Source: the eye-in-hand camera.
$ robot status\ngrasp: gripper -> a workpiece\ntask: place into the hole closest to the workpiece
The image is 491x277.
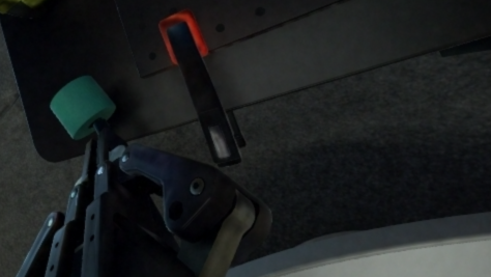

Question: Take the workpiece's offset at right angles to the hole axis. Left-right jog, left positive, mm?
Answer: 2.3 mm
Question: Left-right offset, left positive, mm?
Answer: -2.3 mm
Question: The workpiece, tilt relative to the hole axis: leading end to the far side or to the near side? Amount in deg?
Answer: Far side, 14°
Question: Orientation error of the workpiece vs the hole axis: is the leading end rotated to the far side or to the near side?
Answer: Far side
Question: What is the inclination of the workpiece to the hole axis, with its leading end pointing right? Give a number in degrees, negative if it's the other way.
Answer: 8
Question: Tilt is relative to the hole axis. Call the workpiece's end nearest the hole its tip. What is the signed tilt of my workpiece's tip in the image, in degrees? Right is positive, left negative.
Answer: 8°
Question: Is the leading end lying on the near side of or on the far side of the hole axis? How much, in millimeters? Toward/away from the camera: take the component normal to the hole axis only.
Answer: Can't tell exactly from this view: probably between 4.0 mm to the near side and 9.0 mm to the far side. A closer look or another angle would help.
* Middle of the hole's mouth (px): (95, 122)
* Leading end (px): (99, 122)
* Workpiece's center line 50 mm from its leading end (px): (135, 186)
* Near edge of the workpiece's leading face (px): (97, 120)
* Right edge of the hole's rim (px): (102, 117)
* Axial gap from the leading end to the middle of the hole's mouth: 1.9 mm
